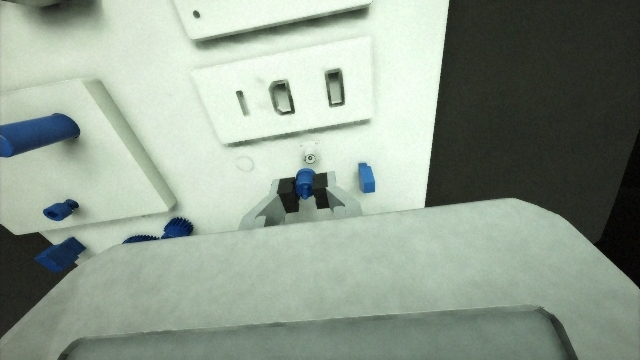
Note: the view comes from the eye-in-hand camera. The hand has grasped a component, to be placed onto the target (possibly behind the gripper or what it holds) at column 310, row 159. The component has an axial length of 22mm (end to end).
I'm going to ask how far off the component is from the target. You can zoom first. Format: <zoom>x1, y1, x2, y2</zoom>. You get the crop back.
<zoom>270, 120, 370, 220</zoom>
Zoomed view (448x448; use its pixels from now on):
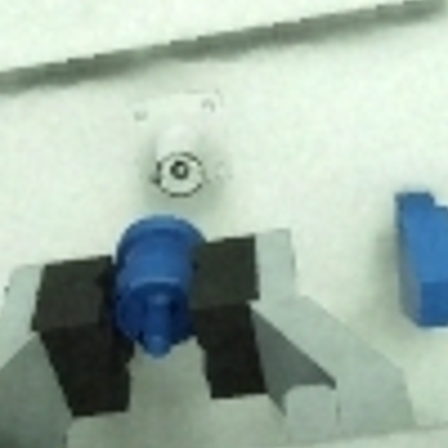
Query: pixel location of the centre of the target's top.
[180, 176]
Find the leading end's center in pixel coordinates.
[163, 251]
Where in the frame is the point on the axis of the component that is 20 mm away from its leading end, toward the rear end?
[157, 337]
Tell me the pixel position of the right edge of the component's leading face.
[209, 253]
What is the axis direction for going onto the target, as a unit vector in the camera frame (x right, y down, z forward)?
[-0.03, -0.50, 0.87]
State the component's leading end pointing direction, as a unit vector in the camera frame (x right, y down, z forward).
[-0.01, -0.62, 0.78]
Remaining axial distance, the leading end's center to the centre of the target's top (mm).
16 mm
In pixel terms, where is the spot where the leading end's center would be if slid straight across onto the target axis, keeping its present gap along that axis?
[179, 217]
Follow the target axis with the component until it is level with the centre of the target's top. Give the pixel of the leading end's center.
[165, 207]
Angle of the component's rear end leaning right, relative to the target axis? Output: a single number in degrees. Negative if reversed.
-1
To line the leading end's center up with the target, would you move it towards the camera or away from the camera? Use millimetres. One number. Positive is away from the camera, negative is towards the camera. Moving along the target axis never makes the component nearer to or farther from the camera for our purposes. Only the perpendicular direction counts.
-6
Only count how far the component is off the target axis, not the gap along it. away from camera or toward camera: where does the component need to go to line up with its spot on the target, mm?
toward camera, 6 mm
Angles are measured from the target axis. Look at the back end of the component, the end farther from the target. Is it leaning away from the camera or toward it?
Away
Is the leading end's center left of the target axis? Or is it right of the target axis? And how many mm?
Left, 2 mm
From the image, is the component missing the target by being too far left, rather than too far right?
Yes
